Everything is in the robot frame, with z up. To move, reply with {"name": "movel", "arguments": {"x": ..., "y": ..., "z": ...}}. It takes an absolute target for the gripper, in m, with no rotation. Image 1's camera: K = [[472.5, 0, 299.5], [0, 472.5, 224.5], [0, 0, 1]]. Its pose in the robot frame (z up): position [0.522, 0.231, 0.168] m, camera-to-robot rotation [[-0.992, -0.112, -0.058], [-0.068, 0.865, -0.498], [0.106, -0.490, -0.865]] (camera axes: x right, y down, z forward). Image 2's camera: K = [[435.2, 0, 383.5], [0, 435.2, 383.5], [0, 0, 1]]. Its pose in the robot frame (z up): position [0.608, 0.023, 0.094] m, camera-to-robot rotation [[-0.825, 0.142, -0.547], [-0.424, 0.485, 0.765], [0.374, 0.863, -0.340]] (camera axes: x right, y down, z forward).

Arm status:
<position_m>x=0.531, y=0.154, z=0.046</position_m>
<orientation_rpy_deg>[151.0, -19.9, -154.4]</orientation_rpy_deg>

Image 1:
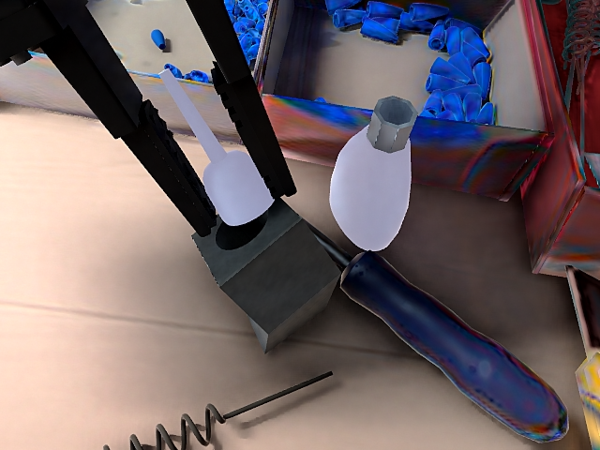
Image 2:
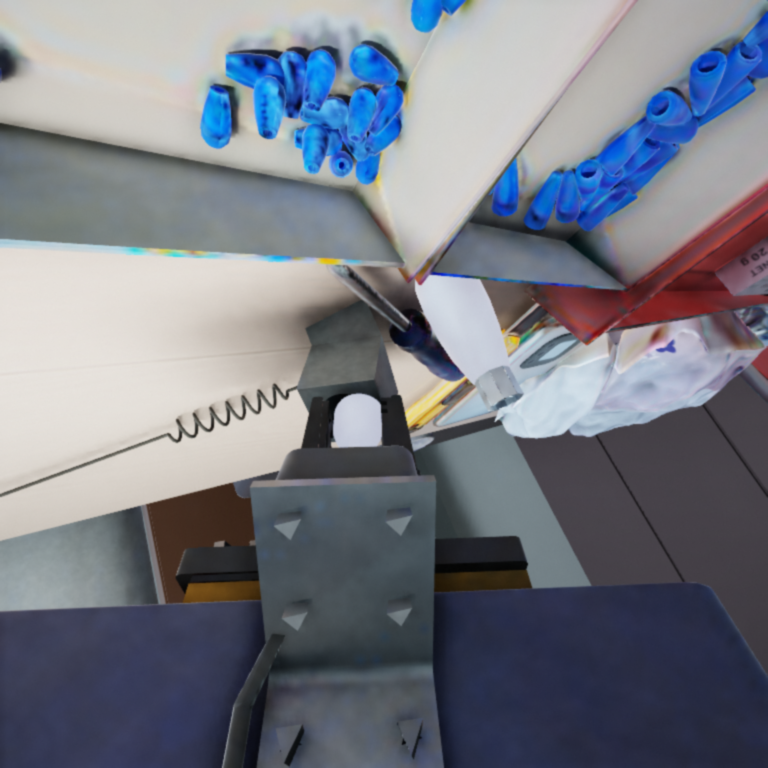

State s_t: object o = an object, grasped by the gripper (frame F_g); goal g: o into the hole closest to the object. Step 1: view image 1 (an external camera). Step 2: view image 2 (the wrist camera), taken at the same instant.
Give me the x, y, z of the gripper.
x=0.531, y=0.154, z=0.046

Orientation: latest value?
[151.0, -19.9, -154.4]
